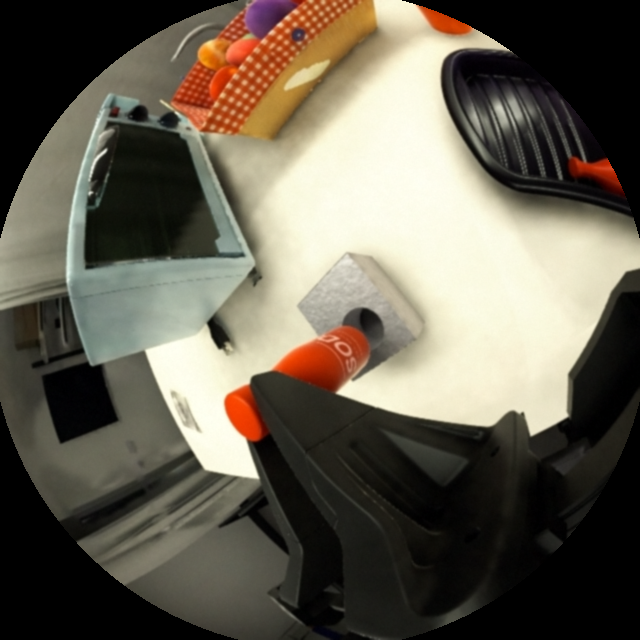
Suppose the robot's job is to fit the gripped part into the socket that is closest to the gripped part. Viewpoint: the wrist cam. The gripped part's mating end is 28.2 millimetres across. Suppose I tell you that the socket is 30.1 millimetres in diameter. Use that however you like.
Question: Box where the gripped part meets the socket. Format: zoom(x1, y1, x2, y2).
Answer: zoom(200, 250, 440, 490)
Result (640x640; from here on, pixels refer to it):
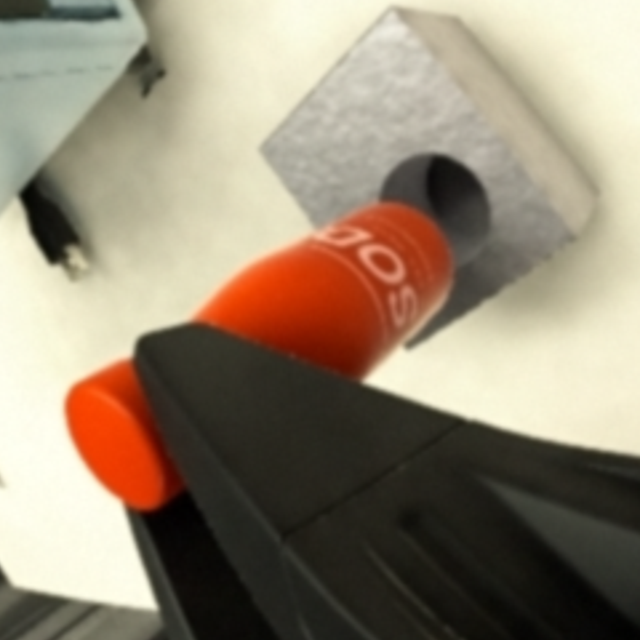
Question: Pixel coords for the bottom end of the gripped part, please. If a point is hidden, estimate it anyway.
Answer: [397, 262]
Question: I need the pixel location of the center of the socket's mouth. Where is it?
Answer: [432, 213]
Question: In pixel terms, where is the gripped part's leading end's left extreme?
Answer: [343, 251]
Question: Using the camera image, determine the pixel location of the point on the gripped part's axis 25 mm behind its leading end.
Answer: [340, 303]
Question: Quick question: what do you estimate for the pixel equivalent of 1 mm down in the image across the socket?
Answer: 3.9
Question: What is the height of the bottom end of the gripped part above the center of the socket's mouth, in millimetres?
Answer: 20.3 mm
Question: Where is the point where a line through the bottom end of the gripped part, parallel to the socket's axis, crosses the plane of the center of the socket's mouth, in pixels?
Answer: [431, 237]
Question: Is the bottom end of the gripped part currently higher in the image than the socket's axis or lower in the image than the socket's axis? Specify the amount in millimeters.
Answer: lower, 6.4 mm
